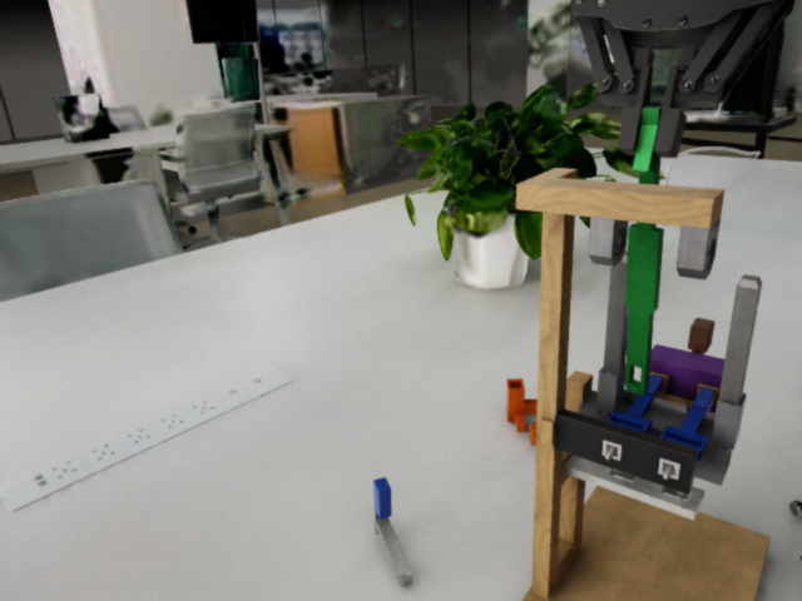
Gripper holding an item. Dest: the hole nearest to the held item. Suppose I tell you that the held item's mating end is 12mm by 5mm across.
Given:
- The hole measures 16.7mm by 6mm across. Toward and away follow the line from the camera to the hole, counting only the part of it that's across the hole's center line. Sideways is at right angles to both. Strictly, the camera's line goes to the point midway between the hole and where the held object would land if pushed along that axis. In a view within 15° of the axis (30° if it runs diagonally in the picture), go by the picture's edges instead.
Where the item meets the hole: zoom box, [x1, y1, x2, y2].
[570, 310, 700, 440]
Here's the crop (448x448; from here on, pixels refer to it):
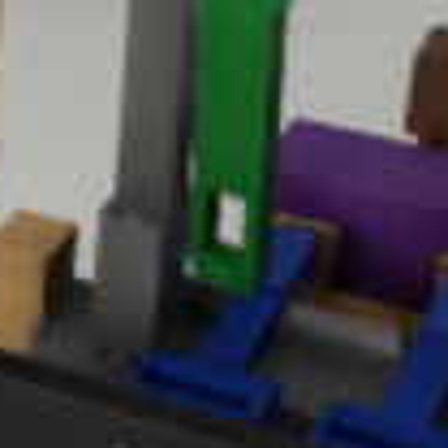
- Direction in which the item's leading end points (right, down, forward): [0.13, 0.88, 0.46]

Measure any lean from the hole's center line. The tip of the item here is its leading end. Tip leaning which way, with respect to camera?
Away from the camera.

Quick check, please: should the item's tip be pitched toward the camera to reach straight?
Yes
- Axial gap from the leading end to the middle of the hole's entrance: 18.2 mm
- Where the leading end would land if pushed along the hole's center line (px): (217, 381)
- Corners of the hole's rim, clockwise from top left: (156, 361), (262, 391), (249, 412), (142, 380)
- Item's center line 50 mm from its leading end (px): (242, 26)

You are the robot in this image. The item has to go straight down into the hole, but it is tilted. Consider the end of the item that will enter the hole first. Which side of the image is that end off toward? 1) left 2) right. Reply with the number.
2

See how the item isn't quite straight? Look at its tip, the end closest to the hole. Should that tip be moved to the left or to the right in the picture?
Left
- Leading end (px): (227, 288)

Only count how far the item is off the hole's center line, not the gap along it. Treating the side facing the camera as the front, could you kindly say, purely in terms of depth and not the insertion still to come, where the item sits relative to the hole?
Behind it
